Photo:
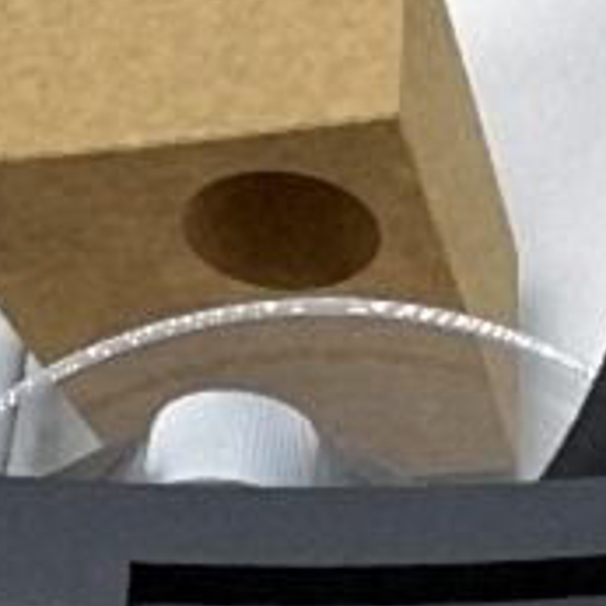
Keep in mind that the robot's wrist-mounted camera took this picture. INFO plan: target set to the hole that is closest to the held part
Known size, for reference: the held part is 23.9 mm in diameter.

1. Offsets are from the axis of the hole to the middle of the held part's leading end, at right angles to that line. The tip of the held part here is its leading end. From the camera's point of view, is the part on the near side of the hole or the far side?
The far side.
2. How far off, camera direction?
13.4 mm too far from the camera.
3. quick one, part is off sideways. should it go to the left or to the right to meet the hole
to the right
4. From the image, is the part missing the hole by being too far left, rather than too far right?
Yes
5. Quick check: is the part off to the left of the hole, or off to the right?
It's off to the left.
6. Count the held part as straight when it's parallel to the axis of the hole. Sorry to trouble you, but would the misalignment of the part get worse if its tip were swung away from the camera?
Yes
